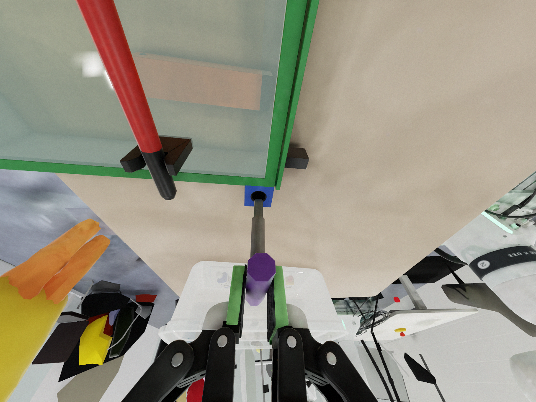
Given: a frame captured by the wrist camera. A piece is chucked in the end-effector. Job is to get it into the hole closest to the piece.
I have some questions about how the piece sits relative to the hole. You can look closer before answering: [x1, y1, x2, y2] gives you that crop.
[210, 170, 310, 270]
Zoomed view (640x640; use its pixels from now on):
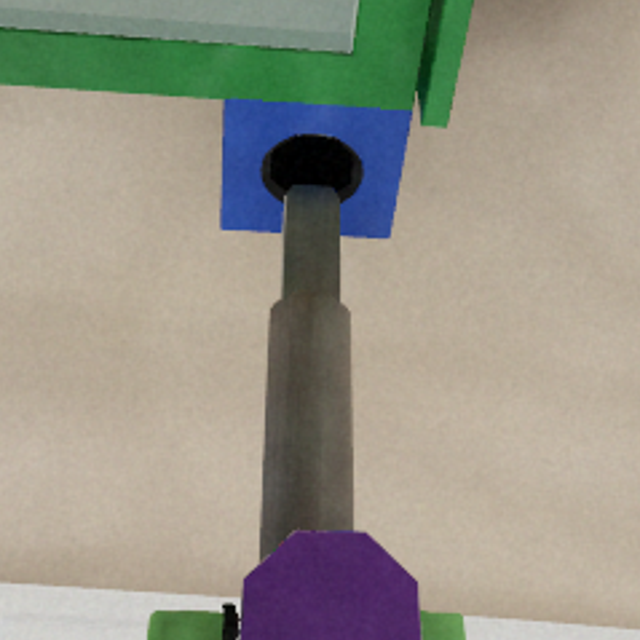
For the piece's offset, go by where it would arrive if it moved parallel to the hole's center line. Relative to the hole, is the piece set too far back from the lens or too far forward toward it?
Too far forward toward the lens, 2 mm.
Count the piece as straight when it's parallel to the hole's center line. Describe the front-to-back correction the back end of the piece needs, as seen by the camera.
Leaning toward the camera
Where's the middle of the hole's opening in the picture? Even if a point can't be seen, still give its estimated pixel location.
(312, 172)
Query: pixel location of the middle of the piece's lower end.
(310, 197)
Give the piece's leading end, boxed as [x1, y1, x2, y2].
[286, 181, 336, 213]
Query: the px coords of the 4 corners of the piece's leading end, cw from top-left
(288, 181), (336, 183), (332, 213), (286, 211)
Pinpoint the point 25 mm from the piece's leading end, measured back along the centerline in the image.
(309, 339)
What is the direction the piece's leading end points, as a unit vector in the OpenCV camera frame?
[-0.03, -0.76, 0.64]
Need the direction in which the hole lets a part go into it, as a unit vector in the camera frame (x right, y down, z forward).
[-0.03, -0.69, 0.72]
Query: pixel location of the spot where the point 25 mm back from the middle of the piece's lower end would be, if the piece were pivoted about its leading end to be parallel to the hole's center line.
(309, 326)
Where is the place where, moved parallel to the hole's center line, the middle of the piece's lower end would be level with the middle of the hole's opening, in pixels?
(311, 164)
